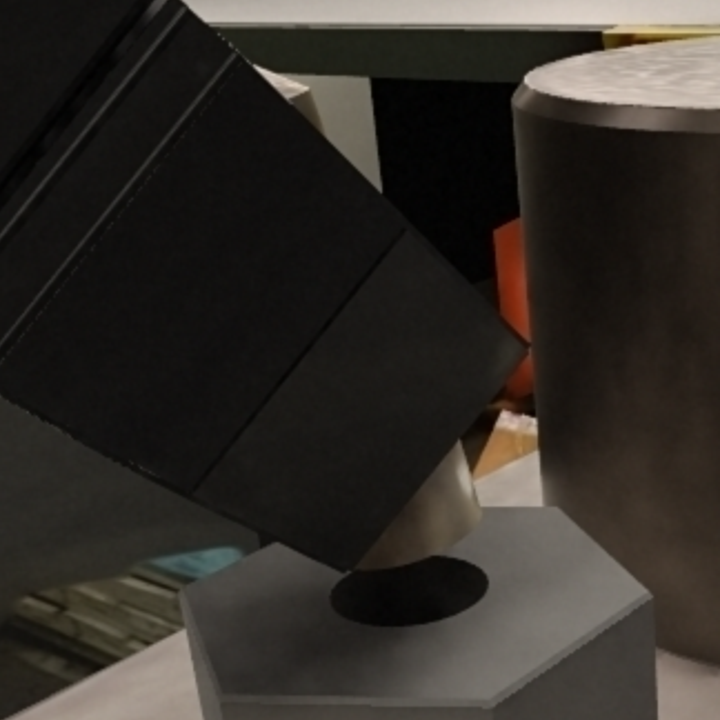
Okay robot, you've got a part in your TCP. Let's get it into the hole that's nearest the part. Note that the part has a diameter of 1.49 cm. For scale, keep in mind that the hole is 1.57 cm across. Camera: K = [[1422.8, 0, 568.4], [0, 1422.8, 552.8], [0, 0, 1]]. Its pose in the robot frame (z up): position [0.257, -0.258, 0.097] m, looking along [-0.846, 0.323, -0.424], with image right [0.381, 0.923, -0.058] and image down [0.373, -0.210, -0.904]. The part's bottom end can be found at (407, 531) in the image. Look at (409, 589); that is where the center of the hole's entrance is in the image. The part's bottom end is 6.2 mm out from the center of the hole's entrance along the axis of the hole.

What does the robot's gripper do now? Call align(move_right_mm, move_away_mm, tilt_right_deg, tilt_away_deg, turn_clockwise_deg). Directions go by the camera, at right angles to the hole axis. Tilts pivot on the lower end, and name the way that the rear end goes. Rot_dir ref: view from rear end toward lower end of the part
align(-0.5, -0.1, 11, -1, 0)

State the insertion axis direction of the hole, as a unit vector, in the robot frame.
[0.00, 0.00, -1.00]

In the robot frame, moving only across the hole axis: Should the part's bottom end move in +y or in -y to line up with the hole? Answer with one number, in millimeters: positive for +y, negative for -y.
0

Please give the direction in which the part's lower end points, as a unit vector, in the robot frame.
[0.05, 0.18, -0.98]

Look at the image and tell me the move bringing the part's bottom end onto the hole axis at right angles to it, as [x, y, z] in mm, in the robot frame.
[0.0, -0.5, 0.0]

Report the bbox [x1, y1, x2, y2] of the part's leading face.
[333, 496, 481, 569]

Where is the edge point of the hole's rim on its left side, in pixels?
(329, 598)

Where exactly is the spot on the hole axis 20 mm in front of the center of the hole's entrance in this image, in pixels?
(386, 397)

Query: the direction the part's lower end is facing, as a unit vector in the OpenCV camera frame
[0.24, 0.87, 0.43]

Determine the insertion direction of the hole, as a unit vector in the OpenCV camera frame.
[0.06, 0.90, 0.42]

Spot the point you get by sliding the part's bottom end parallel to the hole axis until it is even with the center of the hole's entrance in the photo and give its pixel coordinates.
(414, 588)

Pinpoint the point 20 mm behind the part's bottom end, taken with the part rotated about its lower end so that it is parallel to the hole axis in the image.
(384, 332)

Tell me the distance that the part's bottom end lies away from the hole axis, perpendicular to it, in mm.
0 mm
